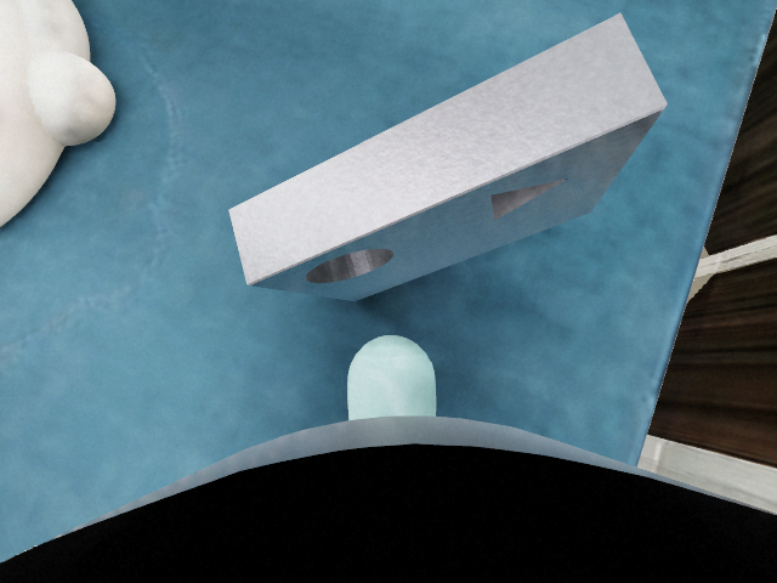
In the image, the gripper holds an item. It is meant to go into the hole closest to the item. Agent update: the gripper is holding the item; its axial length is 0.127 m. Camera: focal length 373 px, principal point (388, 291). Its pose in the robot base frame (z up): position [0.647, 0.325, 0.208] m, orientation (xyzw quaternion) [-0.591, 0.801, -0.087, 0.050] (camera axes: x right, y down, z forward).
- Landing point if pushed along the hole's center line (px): (368, 263)
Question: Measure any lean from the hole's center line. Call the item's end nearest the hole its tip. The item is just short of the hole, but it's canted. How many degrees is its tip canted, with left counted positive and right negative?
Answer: -16°
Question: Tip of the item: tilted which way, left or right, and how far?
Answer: 16° to the right
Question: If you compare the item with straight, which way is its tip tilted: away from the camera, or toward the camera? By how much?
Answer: Toward the camera, 7 degrees
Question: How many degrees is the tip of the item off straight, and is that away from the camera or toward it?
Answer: 7°, toward the camera
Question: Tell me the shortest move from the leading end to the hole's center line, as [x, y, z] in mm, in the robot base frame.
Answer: [0.0, 6.8, 2.0]
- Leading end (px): (390, 335)
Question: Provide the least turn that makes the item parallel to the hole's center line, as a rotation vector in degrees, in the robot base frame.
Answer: [0, 7, 16]
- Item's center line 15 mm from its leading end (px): (391, 376)
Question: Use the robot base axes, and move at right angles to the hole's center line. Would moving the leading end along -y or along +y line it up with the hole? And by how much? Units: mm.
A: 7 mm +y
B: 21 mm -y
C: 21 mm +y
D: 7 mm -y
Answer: A
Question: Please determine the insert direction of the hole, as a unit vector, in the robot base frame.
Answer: [1.00, 0.00, 0.00]
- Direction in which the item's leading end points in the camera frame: [-0.02, -1.00, 0.08]
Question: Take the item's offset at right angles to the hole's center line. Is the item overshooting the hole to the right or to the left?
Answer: right
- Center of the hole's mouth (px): (350, 267)
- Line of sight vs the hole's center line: 74°
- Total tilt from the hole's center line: 17°
